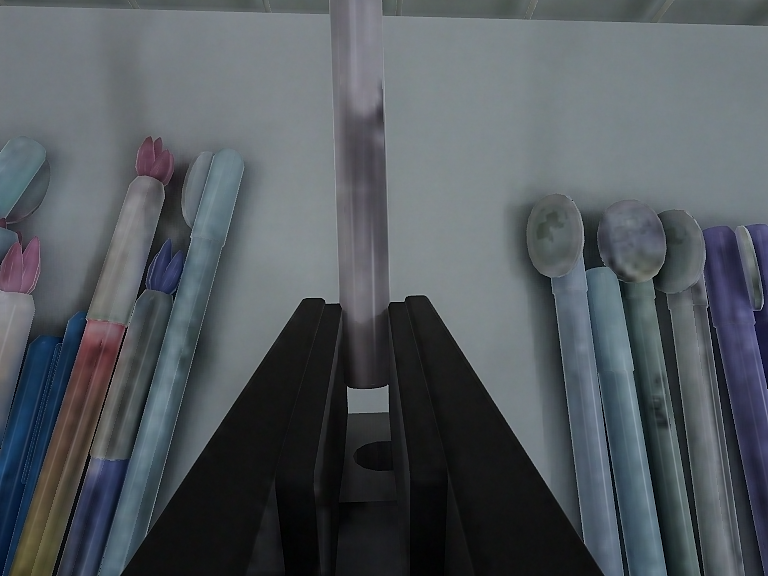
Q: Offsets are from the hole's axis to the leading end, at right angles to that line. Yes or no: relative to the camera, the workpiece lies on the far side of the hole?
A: Yes
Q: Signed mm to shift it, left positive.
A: -2.5 mm
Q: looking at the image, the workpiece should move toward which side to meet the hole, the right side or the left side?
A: the right side
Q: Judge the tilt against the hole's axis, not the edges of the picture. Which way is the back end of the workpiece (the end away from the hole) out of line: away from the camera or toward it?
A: Away from the camera
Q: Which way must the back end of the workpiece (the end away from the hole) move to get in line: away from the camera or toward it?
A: Toward it
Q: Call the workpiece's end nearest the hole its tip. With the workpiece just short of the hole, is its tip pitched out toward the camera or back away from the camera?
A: Out toward the camera
